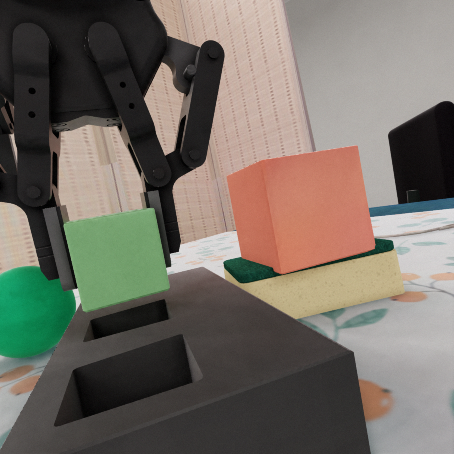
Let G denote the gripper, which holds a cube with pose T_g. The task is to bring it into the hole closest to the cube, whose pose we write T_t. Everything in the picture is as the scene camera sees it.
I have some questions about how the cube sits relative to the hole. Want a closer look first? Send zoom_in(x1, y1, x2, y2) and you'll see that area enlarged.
zoom_in(10, 170, 200, 360)
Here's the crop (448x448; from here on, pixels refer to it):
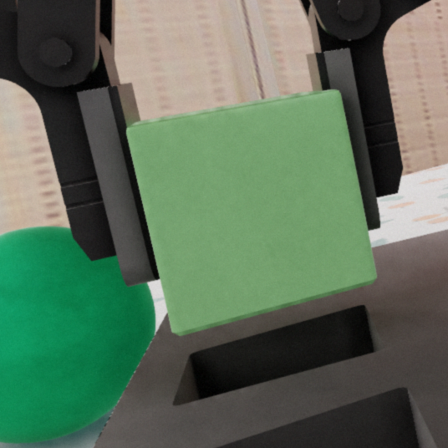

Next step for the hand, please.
Swing the cube's top 3 degrees further from the camera, pivoting on its lower end. Turn it 6 degrees clockwise, as seen from its top. Move the cube 1.8 mm nearer to the camera. Then push it straight in.

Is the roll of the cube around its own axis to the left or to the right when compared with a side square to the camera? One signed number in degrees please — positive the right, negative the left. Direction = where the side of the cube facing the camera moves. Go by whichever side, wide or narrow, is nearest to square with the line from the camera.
+4

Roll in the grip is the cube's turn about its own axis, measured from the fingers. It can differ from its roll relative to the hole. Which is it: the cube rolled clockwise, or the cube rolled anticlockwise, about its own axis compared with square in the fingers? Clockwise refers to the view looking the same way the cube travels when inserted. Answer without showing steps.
Anticlockwise

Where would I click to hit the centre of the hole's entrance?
(281, 348)

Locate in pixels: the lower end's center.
(270, 288)

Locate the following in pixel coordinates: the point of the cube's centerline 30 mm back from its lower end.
(240, 145)

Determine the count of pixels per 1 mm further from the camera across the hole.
1.3

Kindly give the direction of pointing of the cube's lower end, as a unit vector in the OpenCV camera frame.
[0.17, 0.98, 0.11]

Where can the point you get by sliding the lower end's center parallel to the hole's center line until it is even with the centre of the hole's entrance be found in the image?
(282, 346)

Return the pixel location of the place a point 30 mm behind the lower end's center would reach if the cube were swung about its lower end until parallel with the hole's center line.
(239, 145)
